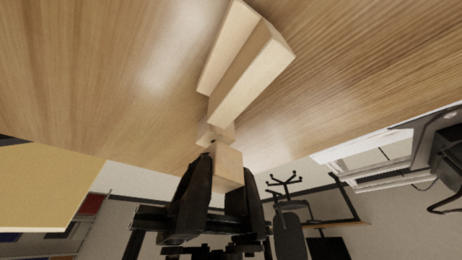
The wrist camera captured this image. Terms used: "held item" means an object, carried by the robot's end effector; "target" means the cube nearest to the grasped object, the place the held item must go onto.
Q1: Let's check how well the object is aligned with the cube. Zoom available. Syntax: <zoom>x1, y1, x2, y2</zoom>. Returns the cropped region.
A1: <zoom>150, 120, 270, 240</zoom>
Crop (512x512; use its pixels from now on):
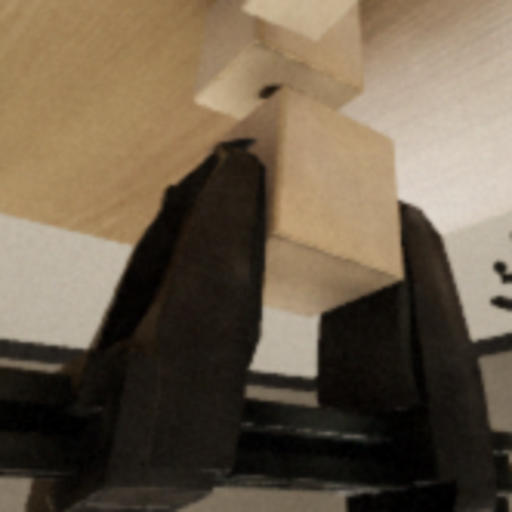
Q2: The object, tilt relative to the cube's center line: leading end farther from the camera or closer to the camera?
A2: Farther
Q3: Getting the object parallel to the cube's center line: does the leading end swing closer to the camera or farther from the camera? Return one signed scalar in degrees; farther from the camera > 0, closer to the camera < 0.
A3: -3.3
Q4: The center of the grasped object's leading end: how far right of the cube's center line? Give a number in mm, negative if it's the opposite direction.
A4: +5.4
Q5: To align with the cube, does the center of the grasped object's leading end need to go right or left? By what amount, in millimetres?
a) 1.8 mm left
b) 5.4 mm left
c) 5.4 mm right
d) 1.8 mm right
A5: b
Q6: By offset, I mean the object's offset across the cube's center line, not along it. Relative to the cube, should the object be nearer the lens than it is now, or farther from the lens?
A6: Farther
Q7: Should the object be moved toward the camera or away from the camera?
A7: away from the camera
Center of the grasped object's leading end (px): (300, 144)
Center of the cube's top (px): (279, 98)
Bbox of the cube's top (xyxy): [189, 41, 369, 142]
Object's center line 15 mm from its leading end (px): (298, 207)
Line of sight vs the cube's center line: 56.5°
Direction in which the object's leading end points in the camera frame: [-0.02, -0.74, 0.67]
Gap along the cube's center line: 13.9 mm
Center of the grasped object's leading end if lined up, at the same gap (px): (276, 150)
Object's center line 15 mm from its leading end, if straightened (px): (299, 209)
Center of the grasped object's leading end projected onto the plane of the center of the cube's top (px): (302, 91)
